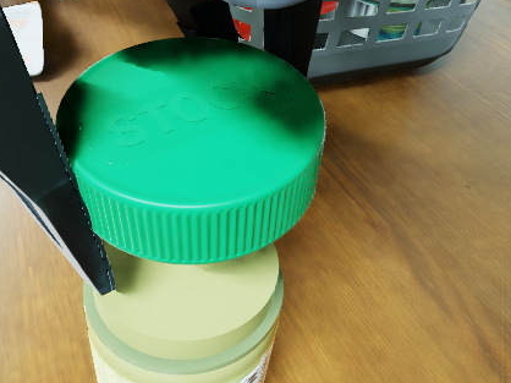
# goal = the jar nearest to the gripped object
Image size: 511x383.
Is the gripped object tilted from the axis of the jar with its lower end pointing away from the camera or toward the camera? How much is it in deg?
away, 6 degrees
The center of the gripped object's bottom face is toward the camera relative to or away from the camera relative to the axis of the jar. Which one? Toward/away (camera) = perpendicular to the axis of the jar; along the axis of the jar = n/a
away
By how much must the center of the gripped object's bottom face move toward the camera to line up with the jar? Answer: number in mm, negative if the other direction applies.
2
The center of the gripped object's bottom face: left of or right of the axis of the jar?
right
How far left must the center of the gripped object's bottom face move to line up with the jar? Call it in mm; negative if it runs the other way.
2
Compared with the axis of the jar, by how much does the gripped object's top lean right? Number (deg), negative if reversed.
-3
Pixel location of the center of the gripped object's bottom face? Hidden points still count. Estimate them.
[196, 163]
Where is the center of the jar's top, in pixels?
[187, 257]
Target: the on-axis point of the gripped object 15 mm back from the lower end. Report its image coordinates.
[194, 121]
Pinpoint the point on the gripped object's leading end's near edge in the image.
[193, 266]
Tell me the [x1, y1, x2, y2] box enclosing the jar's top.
[89, 194, 279, 340]
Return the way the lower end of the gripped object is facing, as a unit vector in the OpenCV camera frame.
[-0.06, 0.69, 0.73]
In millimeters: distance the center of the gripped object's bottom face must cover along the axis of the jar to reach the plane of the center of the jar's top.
37 mm
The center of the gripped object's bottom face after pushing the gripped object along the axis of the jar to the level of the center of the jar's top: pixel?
[192, 252]
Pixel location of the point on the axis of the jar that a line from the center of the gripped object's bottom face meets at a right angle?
[189, 168]
